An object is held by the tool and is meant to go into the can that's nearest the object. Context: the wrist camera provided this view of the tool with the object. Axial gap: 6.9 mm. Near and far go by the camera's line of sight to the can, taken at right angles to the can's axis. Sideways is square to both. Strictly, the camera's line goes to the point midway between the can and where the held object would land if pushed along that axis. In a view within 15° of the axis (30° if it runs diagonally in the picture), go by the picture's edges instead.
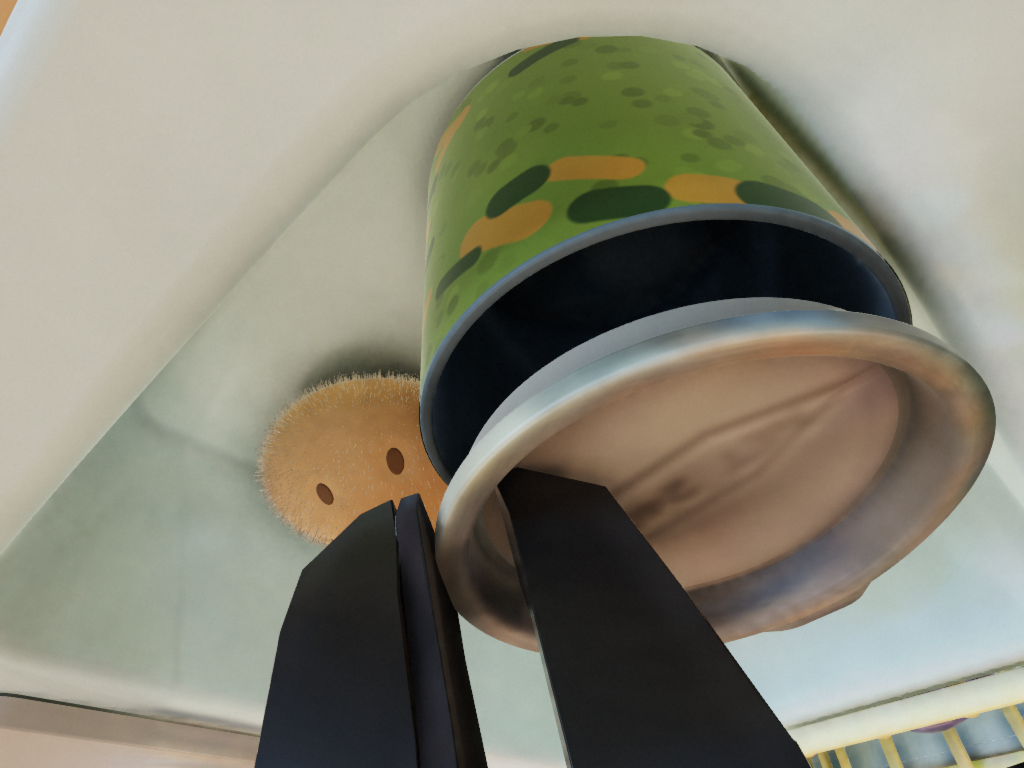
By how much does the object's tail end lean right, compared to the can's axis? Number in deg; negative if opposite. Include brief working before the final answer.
Leading end at x=682, y=480
10 mm back along its center line: x=710, y=547
If it were straight, that would be at x=704, y=550
The difference has a component of 6.3 px right
At about 8.65 px/mm, that's 6.3 / 8.65 = 0.7 mm
Its tail end leans asin(0.7 / 10) = 4° that way, so its leading end points left
Final answer: 4
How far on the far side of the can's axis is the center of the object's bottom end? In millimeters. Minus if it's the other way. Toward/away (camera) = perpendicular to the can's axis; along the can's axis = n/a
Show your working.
Leading end at x=682, y=480, can at x=659, y=420
Gap along the axis ≈ 6.9 mm
Pushed straight in, it lands at x=669, y=439
Its miss has a component of 20.9 px away from the camera
Scale that way ≈ 4.5 px/mm
Offset = 20.9 / 4.5 = 4.6 mm
Final answer: 4.6
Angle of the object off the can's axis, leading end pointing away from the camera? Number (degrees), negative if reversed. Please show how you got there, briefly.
Leading end at x=682, y=480
10 mm back along its center line: x=710, y=547
If it were straight, that would be at x=704, y=550
The difference has a component of 0.4 px toward the camera
At about 3.93 px/mm, that's 0.4 / 3.93 = 0.1 mm
Its tail end leans asin(0.1 / 10) = 1° that way, so its leading end points away from the camera
Final answer: 1
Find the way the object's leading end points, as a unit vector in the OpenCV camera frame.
[-0.14, -0.69, 0.71]
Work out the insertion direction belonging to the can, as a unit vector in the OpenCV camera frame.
[-0.07, -0.72, 0.69]
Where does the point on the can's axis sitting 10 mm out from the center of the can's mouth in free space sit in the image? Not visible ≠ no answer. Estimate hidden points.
x=678, y=482
